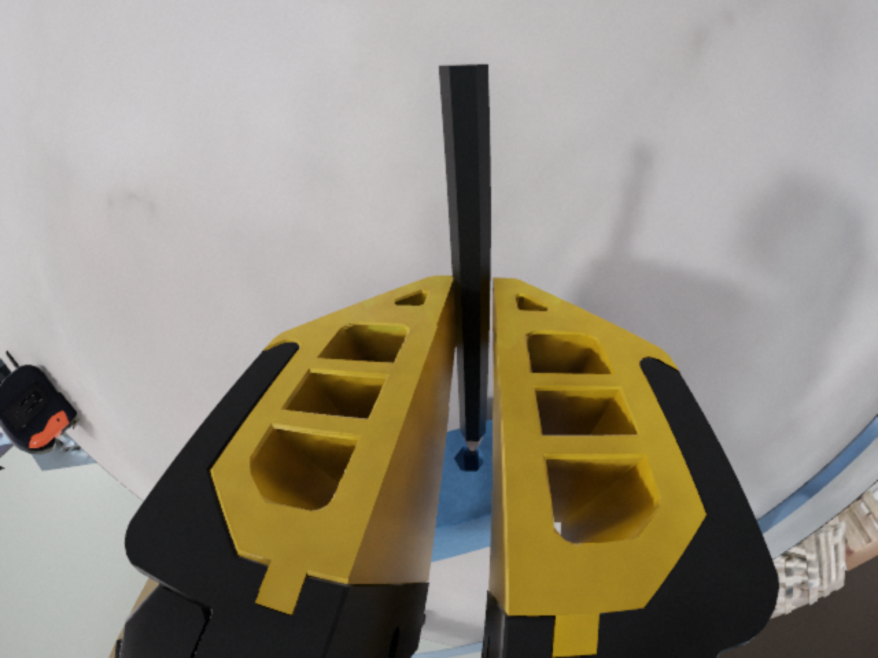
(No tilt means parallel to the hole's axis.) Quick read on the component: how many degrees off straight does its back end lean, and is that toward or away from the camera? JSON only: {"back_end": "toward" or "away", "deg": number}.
{"back_end": "away", "deg": 4}

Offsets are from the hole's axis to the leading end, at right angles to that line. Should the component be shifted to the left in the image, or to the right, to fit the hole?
It should be shifted to the left.

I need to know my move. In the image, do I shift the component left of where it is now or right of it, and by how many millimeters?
Left of it, 1.0 mm
